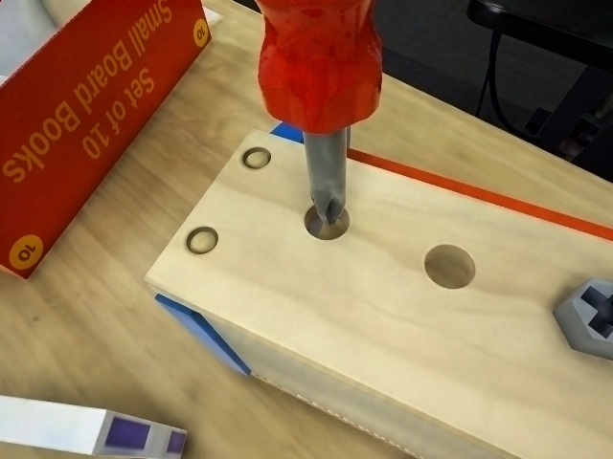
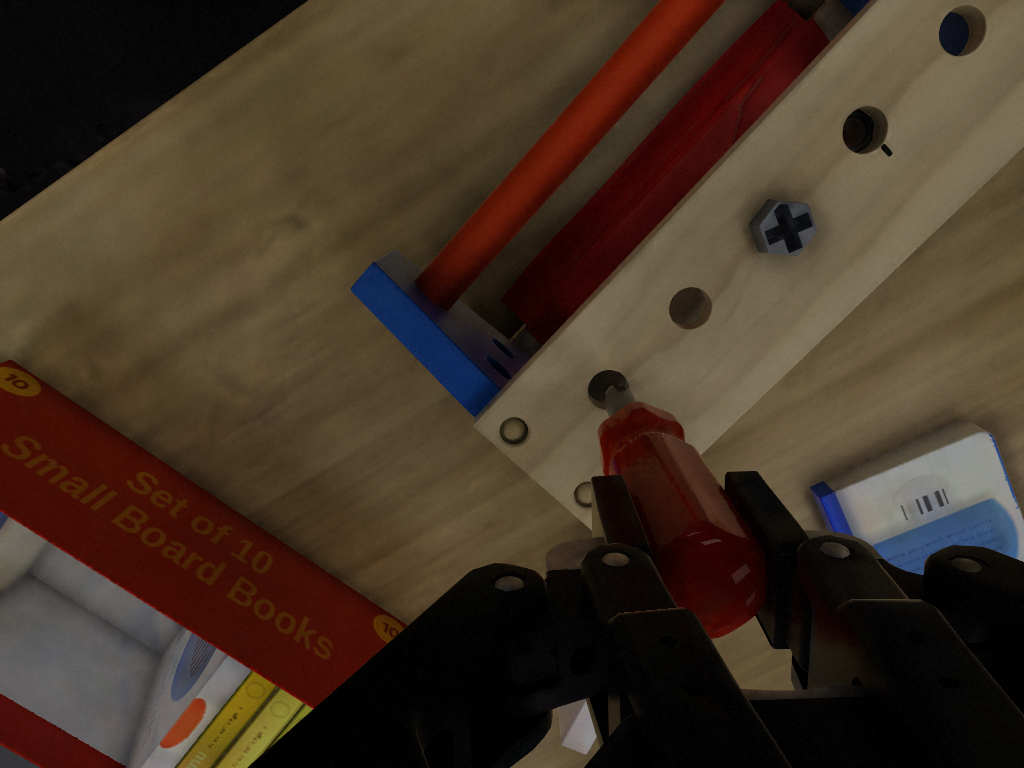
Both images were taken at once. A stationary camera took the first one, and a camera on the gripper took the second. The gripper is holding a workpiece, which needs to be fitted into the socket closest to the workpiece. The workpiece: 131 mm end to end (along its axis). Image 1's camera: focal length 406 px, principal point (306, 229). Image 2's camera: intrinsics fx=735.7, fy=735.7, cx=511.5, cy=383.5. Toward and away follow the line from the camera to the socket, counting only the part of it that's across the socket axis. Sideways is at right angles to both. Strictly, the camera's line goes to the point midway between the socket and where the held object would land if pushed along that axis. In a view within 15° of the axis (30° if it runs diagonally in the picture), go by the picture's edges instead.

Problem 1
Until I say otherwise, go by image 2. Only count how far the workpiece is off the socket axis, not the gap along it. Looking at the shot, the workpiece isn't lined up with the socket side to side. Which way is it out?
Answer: Right

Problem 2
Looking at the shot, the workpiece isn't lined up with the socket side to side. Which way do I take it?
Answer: Left

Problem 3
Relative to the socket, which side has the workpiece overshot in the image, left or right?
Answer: Right
